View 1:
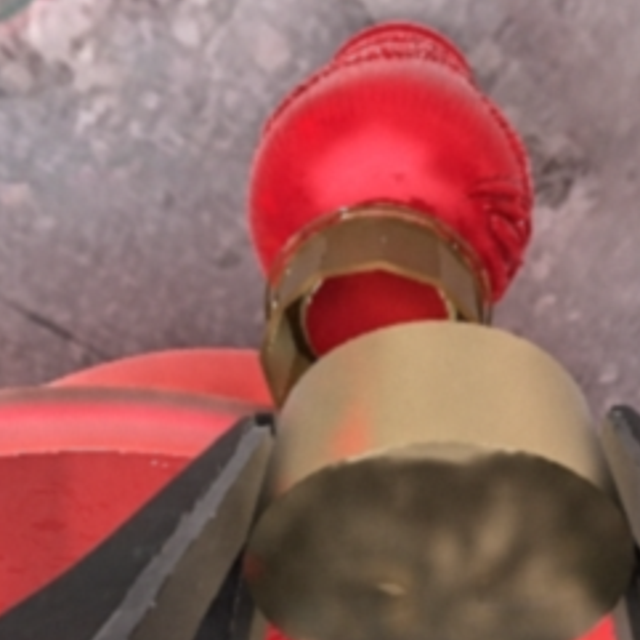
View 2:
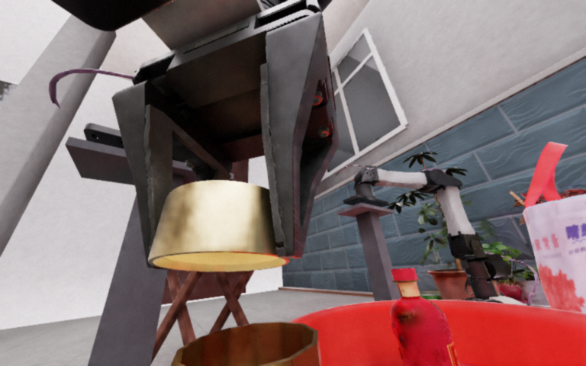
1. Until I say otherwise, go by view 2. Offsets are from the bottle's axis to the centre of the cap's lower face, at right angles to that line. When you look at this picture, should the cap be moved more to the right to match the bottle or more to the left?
right
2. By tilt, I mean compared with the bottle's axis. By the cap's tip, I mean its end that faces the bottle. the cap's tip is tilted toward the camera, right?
yes
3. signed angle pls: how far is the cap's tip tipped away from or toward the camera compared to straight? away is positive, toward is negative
-6°
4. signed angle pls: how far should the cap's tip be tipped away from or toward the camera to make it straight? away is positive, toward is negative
+6°
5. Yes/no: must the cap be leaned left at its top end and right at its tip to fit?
yes
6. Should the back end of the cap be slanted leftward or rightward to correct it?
It should be slanted leftward.
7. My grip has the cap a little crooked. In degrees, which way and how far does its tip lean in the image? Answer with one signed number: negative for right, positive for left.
3°
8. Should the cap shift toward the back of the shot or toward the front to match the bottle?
Toward the front
